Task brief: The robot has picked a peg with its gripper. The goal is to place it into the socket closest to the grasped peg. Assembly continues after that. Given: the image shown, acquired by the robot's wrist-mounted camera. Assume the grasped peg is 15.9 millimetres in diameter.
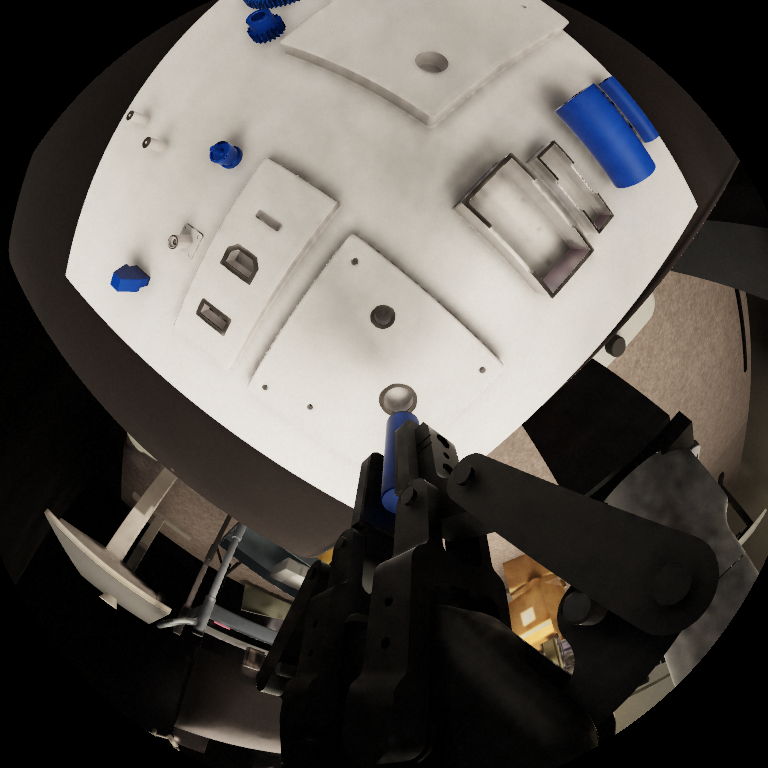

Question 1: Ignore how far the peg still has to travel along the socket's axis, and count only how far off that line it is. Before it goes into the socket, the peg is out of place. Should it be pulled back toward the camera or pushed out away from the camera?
Pushed out

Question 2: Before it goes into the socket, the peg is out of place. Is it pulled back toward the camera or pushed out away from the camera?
Pulled back

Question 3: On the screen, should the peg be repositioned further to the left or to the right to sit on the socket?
It should be repositioned further to the left.
